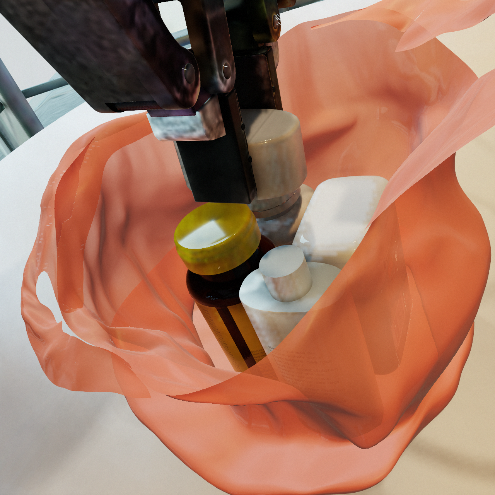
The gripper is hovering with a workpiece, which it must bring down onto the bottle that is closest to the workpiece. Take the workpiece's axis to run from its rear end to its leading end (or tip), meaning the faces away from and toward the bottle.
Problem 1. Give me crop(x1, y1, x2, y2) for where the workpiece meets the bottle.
crop(140, 80, 340, 280)
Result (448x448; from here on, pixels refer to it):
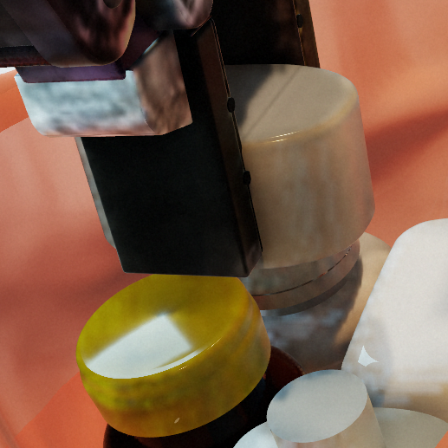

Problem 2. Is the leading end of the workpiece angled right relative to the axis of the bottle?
no

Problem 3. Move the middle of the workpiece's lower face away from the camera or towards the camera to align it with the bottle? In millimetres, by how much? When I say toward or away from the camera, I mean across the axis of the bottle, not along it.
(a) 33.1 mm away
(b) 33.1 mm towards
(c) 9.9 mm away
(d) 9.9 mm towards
d

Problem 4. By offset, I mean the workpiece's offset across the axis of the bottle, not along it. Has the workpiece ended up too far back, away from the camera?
Yes

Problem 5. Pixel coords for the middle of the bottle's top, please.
(316, 404)

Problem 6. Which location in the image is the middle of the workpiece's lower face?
(235, 218)

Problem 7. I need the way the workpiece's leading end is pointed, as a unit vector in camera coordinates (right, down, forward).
[0.20, 0.76, 0.62]

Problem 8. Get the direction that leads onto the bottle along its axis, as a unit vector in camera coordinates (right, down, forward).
[0.32, 0.73, 0.60]

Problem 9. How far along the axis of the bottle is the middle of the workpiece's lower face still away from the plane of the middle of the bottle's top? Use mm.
34.3 mm

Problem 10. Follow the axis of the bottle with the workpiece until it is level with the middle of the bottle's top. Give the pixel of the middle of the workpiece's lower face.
(297, 374)

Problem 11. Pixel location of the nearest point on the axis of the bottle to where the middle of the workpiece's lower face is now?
(254, 245)
